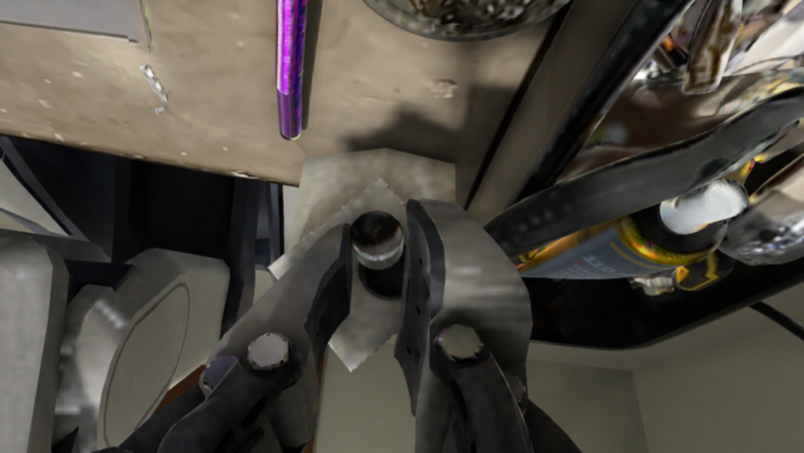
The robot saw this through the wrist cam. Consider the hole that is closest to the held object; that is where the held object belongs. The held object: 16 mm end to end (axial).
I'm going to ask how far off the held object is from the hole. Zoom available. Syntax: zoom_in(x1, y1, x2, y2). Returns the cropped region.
zoom_in(330, 190, 460, 320)
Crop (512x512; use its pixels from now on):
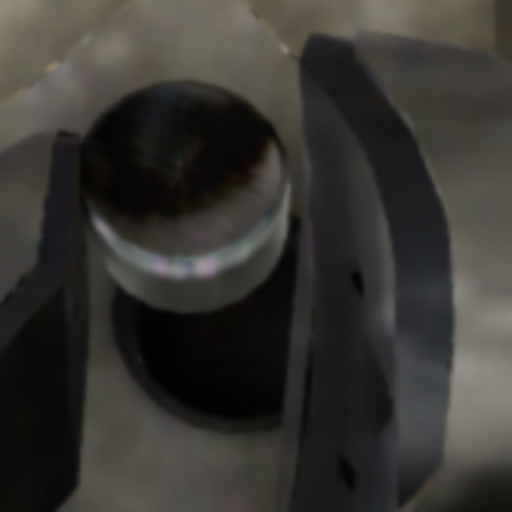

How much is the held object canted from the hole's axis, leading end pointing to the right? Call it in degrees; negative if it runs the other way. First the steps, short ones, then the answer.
Leading end at (190, 226)
10 mm back along its center line: (187, 193)
If it were straight, that would be at (184, 200)
The difference has a component of 2.9 px to the right
At about 14.07 px/mm, that's 2.9 / 14.07 = 0.2 mm
Its rear end leans asin(0.2 / 10) = 1° that way, so its leading end points to the left
Answer: -1

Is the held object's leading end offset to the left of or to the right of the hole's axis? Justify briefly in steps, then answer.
Leading end at (190, 226), hole at (237, 315)
Gap along the axis ≈ 16.4 mm
Pushed straight in, it lands at (199, 261)
Its miss has a component of 39.2 px to the left
Scale that way ≈ 11.77 px/mm
Offset = 39.2 / 11.77 = 3.3 mm
Answer: left

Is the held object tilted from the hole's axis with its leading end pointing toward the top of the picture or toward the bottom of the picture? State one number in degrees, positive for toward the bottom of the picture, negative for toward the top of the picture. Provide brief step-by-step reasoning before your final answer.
Leading end at (190, 226)
10 mm back along its center line: (187, 193)
If it were straight, that would be at (184, 200)
The difference has a component of 7.8 px toward the top of the picture
At about 13.89 px/mm, that's 7.8 / 13.89 = 0.6 mm
Its rear end leans asin(0.6 / 10) = 3° that way, so its leading end points toward the bottom of the picture
Answer: 3

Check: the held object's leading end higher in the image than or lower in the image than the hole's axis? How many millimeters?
4.6 mm higher

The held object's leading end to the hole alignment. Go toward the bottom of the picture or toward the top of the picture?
down
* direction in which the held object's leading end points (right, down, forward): [-0.03, 0.28, 0.96]
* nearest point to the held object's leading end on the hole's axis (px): (233, 286)
